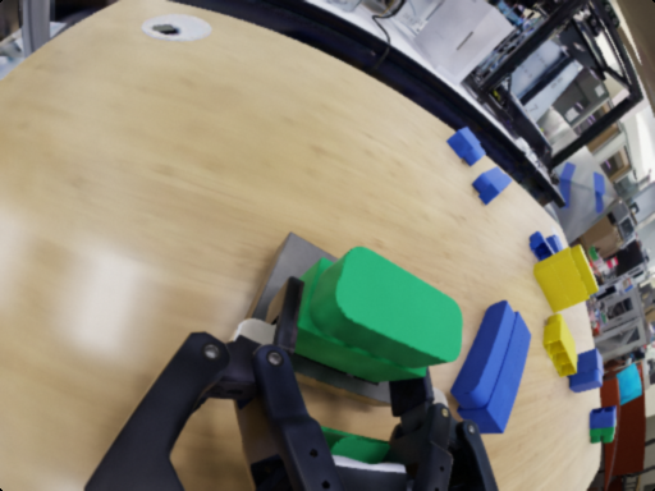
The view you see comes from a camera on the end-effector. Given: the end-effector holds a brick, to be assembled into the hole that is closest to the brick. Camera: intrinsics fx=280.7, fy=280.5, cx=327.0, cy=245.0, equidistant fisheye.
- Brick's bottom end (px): [334, 337]
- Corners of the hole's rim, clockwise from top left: [294, 287], [389, 333], [378, 386], [272, 344]
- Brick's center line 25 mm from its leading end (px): [360, 327]
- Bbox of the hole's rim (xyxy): [272, 287, 389, 386]
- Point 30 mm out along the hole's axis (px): [371, 329]
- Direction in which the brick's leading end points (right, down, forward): [-0.46, 0.44, 0.78]
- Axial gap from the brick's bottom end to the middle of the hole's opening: 3 mm
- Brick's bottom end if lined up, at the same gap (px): [341, 339]
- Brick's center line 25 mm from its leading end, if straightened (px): [361, 328]
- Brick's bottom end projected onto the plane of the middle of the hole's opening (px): [331, 338]
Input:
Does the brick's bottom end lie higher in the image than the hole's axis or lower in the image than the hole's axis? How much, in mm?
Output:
2 mm higher
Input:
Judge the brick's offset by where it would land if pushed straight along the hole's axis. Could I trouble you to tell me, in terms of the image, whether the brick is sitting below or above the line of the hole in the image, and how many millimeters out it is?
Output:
Above, 2 mm
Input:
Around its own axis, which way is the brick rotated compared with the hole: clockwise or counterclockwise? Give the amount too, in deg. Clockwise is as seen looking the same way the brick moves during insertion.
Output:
0°
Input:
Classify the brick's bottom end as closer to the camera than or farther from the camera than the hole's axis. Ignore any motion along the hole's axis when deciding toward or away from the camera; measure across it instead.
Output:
Closer
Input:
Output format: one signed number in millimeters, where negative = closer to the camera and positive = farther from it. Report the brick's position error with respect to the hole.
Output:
-4
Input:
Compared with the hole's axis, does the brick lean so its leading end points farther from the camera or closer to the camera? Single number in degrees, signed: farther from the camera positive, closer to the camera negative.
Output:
1
